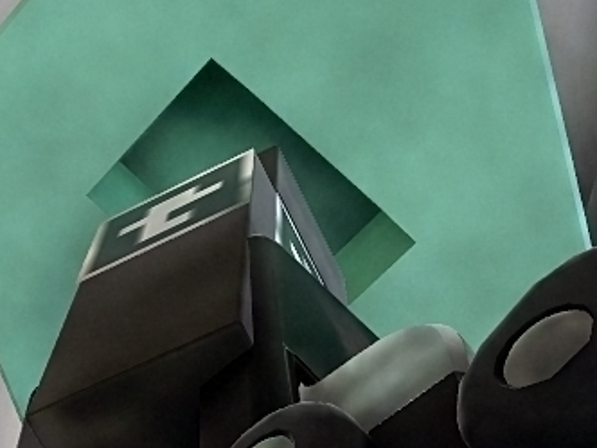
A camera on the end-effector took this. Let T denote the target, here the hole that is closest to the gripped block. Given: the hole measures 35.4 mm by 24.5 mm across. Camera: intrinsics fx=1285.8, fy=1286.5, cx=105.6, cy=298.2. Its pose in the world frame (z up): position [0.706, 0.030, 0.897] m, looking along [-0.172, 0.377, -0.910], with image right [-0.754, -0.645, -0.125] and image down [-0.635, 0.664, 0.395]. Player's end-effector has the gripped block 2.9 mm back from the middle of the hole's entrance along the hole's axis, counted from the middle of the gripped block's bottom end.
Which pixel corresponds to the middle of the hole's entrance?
(249, 218)
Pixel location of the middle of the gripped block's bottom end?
(241, 245)
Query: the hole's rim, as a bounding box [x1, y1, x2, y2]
[84, 56, 418, 366]
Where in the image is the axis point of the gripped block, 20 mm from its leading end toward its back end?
(236, 304)
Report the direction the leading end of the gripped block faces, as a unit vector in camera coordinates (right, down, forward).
[0.13, -0.37, 0.92]
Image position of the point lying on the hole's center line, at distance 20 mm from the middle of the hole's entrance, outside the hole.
(245, 278)
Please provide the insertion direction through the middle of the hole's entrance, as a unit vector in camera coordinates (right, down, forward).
[0.13, -0.40, 0.91]
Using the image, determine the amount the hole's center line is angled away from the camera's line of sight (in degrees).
19.8 degrees
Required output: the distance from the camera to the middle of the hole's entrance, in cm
16.6 cm
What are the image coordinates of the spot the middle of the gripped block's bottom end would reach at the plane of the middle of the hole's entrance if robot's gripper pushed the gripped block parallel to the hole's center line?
(242, 237)
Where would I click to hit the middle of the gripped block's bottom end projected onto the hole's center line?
(249, 226)
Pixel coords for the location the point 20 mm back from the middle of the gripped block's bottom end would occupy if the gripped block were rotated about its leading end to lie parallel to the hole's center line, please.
(236, 308)
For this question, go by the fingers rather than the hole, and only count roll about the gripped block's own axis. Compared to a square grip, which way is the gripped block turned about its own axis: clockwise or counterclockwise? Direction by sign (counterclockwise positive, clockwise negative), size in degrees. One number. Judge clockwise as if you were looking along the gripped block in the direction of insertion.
-14.3
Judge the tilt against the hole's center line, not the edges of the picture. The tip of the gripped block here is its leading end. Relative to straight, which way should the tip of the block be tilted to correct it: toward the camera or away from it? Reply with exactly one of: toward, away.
toward
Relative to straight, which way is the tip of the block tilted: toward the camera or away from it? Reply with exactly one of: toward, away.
away
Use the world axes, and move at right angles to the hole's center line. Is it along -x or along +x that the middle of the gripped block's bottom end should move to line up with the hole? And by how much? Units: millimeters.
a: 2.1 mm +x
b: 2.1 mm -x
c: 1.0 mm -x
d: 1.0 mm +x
d
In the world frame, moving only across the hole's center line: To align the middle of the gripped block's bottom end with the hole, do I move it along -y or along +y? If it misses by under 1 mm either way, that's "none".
-y
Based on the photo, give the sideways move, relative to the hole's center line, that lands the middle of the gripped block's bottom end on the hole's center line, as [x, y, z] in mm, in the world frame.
[1.0, -2.5, 0.0]
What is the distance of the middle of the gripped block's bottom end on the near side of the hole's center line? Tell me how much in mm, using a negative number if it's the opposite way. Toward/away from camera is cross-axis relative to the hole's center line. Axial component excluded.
-2.6
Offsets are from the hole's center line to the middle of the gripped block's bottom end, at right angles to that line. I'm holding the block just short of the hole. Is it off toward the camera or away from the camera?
It's off away from the camera.
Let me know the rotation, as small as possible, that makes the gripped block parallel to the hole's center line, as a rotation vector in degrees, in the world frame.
[-1, -1, 0]
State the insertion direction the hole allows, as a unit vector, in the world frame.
[0.00, 0.00, -1.00]
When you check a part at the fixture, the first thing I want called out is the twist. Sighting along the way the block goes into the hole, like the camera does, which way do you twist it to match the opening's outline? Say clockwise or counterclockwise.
counterclockwise
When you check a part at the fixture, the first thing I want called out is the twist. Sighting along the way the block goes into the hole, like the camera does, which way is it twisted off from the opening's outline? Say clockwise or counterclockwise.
clockwise
